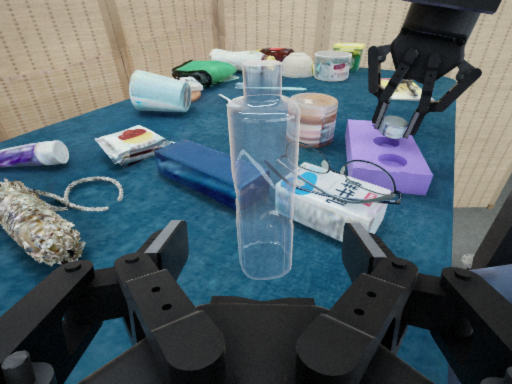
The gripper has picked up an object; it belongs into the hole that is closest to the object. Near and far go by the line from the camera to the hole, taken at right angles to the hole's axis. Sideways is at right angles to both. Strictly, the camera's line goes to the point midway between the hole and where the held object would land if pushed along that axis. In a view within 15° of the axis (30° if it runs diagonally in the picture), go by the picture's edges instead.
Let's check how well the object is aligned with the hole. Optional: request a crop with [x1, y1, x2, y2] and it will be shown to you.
[340, 90, 440, 190]
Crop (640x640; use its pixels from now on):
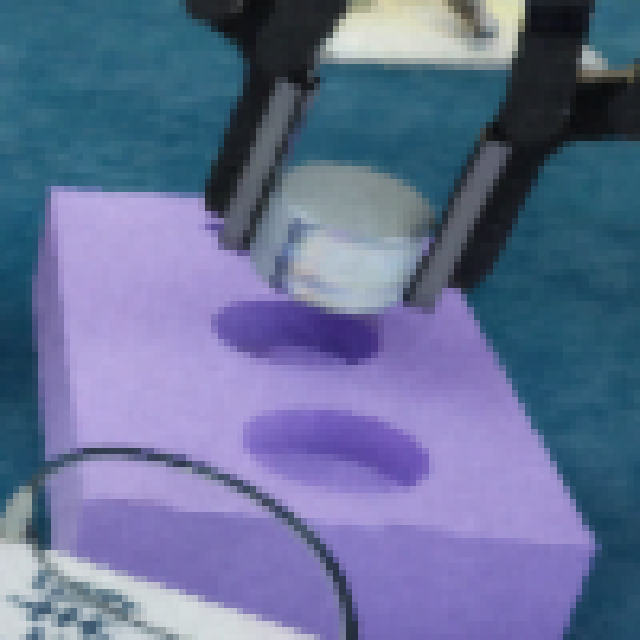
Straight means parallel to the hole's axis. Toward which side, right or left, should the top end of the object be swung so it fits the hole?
left
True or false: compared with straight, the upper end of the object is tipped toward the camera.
True
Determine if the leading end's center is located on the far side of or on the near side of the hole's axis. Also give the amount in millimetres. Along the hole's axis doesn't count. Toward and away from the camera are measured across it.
Hard to tell from this view: probably between 2.0 mm to the near side and 14.0 mm to the far side. I'd look again from closer, or from another side.
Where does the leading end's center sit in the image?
(326, 271)
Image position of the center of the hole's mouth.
(294, 332)
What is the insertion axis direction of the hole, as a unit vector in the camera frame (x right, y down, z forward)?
[0.01, 0.83, 0.56]
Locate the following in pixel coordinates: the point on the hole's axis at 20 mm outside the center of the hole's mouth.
(316, 249)
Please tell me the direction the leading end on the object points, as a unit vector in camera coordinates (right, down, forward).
[-0.05, 0.74, 0.67]
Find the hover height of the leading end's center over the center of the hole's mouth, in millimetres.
14.3 mm
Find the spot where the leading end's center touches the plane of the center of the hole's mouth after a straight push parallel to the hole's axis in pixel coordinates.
(310, 330)
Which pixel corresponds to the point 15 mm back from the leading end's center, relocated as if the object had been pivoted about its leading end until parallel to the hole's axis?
(342, 207)
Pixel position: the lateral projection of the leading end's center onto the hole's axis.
(309, 274)
